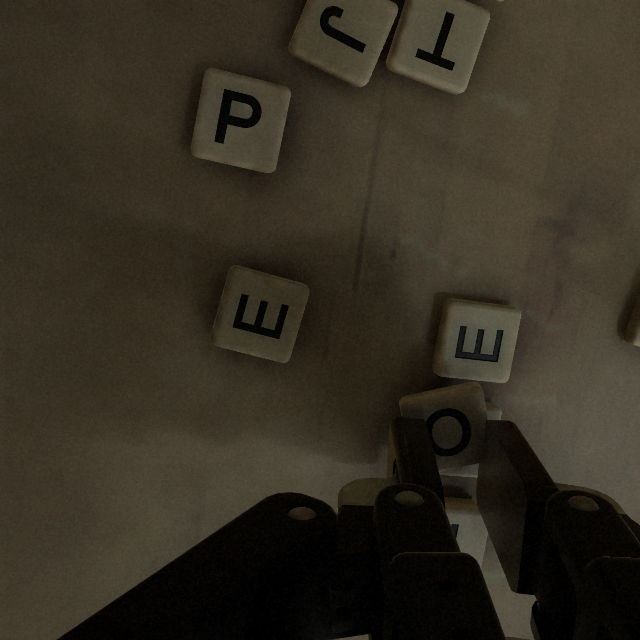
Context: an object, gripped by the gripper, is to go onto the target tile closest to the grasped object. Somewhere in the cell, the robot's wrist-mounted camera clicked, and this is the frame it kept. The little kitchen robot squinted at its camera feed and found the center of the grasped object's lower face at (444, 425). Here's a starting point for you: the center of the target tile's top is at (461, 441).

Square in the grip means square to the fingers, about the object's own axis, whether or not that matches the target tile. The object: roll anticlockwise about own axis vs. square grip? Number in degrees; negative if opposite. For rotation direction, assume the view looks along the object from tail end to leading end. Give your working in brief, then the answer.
Across its leading end, its midline runs from (405, 434) to (484, 416)
Square in the fingers, that would run from (404, 424) to (485, 426)
So it's rolled about 14° anticlockwise
Answer: +14
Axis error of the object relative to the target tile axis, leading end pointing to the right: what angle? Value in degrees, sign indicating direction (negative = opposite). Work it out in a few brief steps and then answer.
Leading end at (444, 425)
10 mm back along its center line: (454, 443)
If it were straight, that would be at (459, 440)
The difference has a component of 5.3 px to the left
At about 4.36 px/mm, that's 5.3 / 4.36 = 1.2 mm
Its tail end leans asin(1.2 / 10) = 7° that way, so its leading end points to the right
Answer: +7
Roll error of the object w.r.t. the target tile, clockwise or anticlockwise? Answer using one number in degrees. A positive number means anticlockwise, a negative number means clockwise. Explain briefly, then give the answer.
Across its leading end, its midline runs from (405, 434) to (484, 416)
Matched to the target tile, that would run from (405, 420) to (484, 430)
So it's rolled about 21° anticlockwise
Answer: +21
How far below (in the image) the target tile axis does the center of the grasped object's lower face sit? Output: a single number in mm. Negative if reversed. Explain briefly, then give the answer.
Leading end at (444, 425), target tile at (461, 441)
Gap along the axis ≈ 7.1 mm
Pushed straight on, it lands at (435, 416)
Its miss has a component of 26.6 px toward the top of the picture
Scale that way ≈ 3.9 px/mm
Offset = 26.6 / 3.9 = 6.8 mm
Answer: -6.8
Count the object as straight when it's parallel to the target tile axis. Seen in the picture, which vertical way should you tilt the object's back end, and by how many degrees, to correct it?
Up, 4°
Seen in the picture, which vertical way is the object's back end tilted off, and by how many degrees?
Down, 4°
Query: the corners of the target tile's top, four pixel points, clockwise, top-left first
(431, 400), (504, 407), (490, 480), (418, 474)
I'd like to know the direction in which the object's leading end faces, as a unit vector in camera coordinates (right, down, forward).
[-0.04, -0.25, 0.97]
